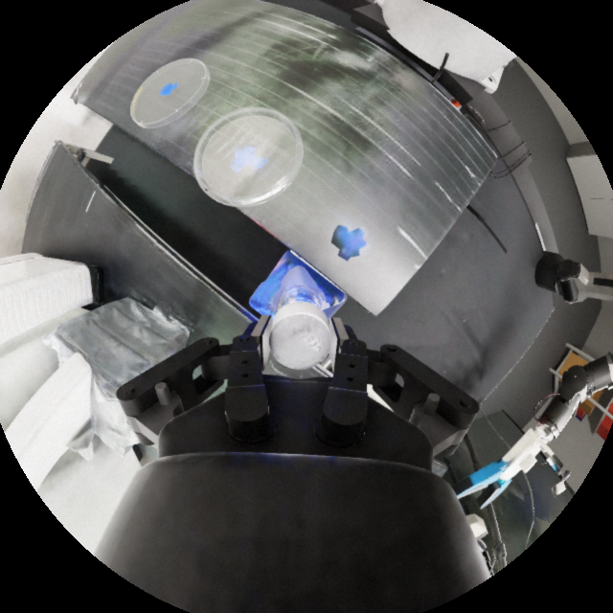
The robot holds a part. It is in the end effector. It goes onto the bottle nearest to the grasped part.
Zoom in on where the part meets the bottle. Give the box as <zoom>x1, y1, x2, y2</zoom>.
<zoom>250, 280, 360, 390</zoom>
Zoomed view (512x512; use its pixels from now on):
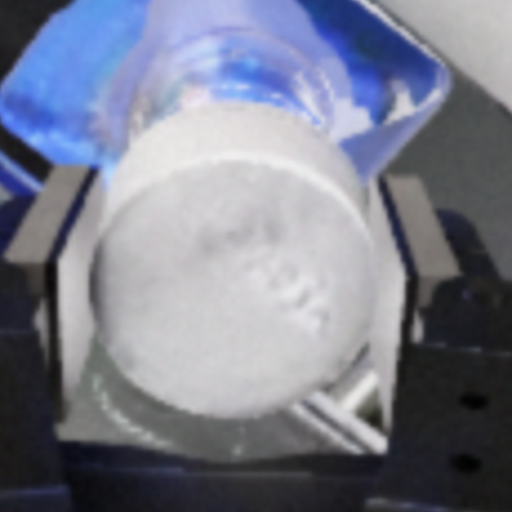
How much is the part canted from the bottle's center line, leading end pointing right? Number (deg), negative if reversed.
0
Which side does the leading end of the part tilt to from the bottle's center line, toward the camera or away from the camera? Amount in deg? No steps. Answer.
1° toward
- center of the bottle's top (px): (236, 179)
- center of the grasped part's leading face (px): (234, 228)
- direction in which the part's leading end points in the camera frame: [-0.02, -0.30, 0.95]
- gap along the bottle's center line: 13.3 mm
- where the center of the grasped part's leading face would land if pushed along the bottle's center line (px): (235, 197)
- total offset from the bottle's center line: 3.1 mm
